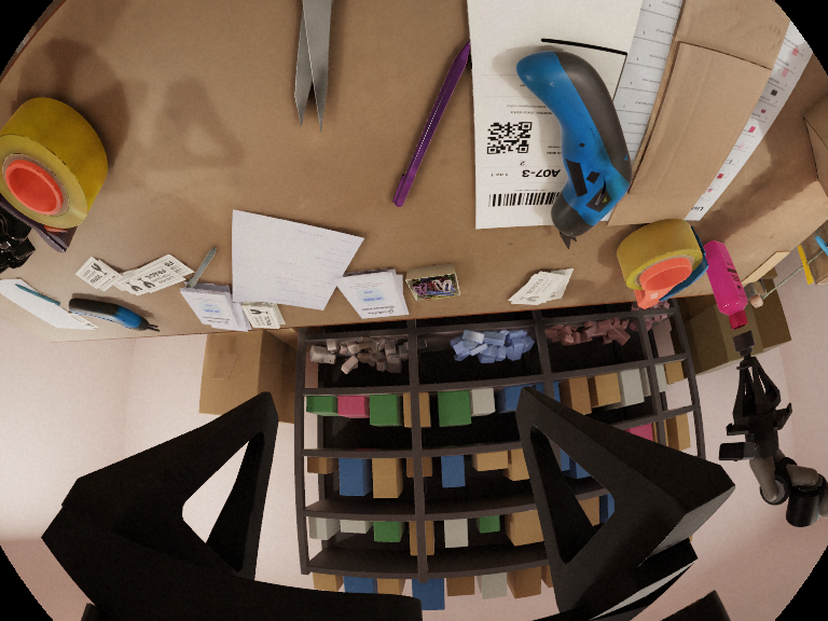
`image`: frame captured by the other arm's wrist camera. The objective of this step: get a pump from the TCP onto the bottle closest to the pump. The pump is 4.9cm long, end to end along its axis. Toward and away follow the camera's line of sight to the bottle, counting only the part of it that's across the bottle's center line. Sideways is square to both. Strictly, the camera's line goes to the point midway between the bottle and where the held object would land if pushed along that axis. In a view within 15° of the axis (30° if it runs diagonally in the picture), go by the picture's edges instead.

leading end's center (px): [741, 334]
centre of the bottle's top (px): [740, 326]
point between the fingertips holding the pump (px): [747, 359]
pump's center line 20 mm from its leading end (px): [745, 347]
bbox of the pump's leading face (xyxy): [731, 330, 751, 337]
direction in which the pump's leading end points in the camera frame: [-0.12, -0.94, 0.32]
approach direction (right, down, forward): [-0.04, -0.93, 0.38]
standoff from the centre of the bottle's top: 11.3 mm
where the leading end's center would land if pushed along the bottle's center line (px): [739, 326]
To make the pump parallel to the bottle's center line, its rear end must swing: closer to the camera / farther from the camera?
closer
